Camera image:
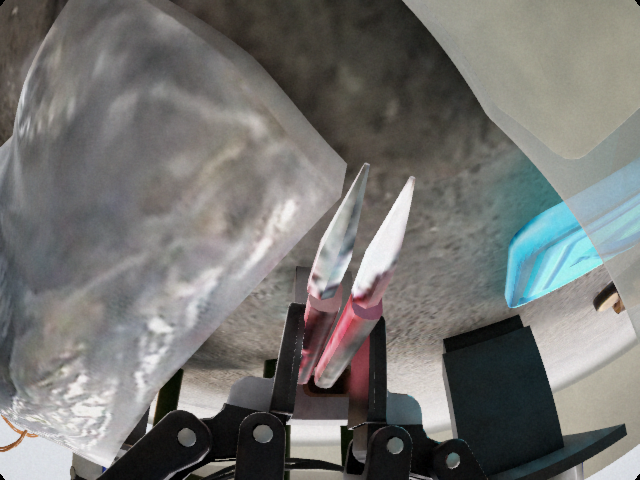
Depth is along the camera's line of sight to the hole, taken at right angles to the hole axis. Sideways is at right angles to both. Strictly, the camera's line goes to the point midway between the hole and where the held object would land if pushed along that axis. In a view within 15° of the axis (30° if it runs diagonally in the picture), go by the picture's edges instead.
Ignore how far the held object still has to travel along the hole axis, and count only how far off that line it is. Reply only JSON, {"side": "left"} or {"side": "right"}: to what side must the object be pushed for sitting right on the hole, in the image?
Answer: {"side": "right"}
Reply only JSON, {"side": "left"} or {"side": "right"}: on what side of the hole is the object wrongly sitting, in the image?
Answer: {"side": "left"}
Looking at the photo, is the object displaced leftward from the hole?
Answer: Yes
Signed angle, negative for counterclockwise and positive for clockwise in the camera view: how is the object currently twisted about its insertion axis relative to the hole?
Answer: 7°
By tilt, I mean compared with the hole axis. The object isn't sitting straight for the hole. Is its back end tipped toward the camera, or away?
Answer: Away
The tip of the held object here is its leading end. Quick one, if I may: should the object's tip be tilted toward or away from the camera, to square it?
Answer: Away
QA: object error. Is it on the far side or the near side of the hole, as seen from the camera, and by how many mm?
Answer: Near side, 6.4 mm
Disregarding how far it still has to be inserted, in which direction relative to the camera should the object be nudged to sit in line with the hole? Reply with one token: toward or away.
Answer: away
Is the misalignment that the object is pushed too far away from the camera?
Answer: No
